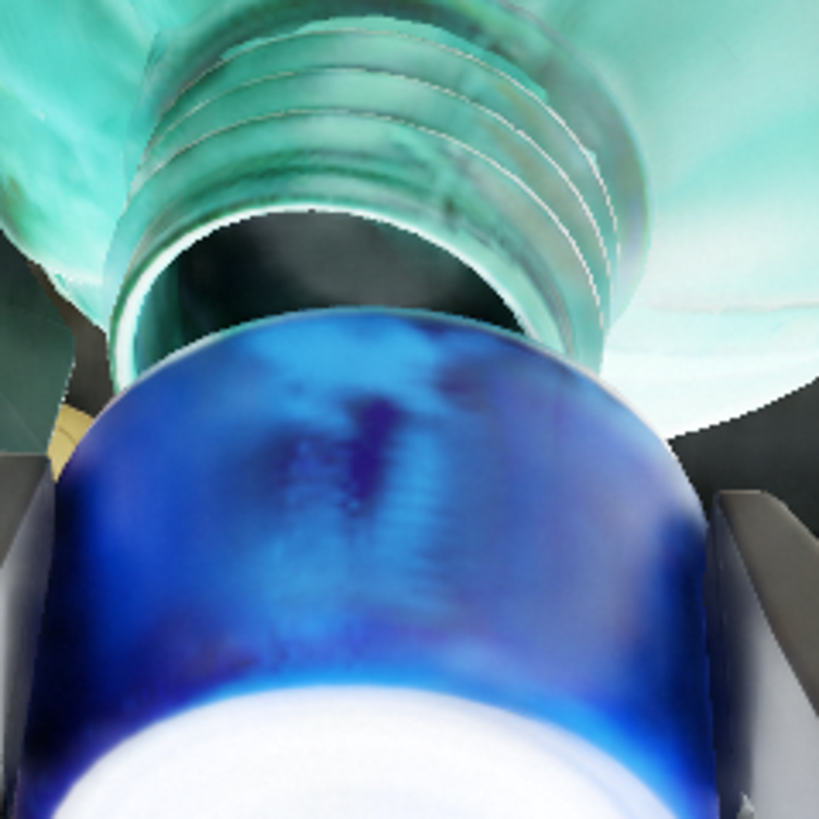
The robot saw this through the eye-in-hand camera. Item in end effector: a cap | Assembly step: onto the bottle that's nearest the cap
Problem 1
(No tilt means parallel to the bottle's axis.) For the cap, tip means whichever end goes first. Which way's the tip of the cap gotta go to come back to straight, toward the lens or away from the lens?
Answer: Away

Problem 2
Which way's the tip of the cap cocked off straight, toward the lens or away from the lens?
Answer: Toward

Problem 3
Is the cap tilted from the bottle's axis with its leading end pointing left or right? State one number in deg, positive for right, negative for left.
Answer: -8

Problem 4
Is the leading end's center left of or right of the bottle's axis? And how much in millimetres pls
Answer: Right, 4 mm

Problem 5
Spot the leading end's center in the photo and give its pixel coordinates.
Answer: [376, 550]

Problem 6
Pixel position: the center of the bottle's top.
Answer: [332, 388]

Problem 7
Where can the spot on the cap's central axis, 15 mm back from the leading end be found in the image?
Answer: [366, 800]

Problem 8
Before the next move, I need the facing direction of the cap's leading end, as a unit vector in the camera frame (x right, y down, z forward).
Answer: [0.04, -0.50, 0.87]

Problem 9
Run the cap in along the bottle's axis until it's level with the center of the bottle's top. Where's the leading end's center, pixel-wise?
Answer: [409, 400]
